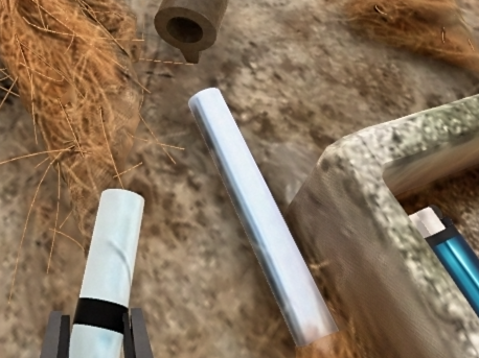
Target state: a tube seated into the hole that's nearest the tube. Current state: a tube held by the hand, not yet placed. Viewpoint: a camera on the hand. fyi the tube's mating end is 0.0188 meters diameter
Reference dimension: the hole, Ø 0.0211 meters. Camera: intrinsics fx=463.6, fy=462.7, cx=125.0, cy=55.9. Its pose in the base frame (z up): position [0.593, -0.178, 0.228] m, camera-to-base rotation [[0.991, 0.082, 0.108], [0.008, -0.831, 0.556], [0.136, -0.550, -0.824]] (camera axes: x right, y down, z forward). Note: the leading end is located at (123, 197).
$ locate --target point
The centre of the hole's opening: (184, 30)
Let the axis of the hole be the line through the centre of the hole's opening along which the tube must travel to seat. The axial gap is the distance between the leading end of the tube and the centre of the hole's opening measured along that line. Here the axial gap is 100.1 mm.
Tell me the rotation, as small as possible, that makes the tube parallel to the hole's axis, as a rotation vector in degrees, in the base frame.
[1, 0, -11]

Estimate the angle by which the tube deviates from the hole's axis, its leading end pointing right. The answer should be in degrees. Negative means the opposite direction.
-10.7

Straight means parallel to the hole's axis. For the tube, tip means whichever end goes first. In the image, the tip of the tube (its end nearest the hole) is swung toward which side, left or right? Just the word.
left

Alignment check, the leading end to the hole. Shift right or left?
left

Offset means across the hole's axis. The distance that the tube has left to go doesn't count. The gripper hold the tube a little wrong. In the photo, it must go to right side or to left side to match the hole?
Left side

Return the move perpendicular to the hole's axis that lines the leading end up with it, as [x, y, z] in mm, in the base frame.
[-1.8, 0.7, 0.0]

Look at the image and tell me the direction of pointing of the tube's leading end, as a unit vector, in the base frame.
[0.17, 0.98, -0.02]

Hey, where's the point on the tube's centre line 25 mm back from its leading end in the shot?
(112, 257)

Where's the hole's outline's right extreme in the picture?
(202, 37)

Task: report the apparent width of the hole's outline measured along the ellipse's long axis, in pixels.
38

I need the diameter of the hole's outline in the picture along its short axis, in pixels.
24

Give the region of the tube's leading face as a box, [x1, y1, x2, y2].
[101, 188, 144, 205]

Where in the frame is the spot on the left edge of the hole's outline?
(166, 23)

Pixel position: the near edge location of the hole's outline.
(189, 18)

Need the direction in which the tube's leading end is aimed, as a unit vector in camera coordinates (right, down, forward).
[0.18, -0.79, 0.58]

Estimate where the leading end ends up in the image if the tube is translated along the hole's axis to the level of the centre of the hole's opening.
(187, 31)

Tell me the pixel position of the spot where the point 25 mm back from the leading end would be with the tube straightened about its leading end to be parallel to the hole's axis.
(101, 253)

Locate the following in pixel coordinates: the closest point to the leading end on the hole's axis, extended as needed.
(119, 195)
